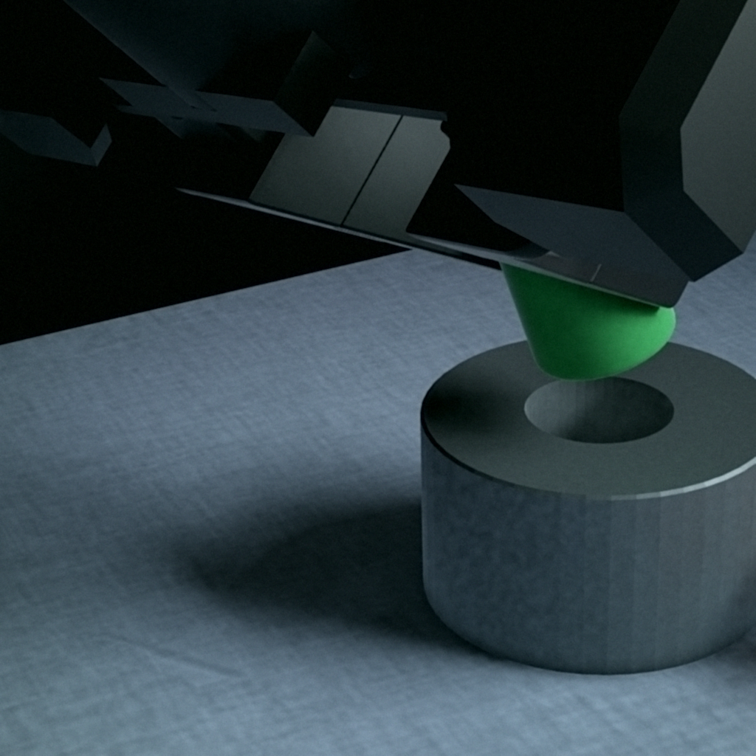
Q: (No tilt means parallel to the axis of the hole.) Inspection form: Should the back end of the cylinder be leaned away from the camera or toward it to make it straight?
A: The back end should be leaned 5.5° away from the camera.
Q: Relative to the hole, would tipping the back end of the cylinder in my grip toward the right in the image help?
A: Yes
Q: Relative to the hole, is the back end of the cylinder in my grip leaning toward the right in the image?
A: No
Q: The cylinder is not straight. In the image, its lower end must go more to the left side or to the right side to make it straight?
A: left
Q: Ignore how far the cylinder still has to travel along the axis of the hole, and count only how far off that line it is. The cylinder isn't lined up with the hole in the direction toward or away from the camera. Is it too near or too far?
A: Too near
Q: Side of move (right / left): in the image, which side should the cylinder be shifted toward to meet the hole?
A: Left
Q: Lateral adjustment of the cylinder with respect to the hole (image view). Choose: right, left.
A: Left
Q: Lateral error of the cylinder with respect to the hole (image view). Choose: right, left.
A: Right
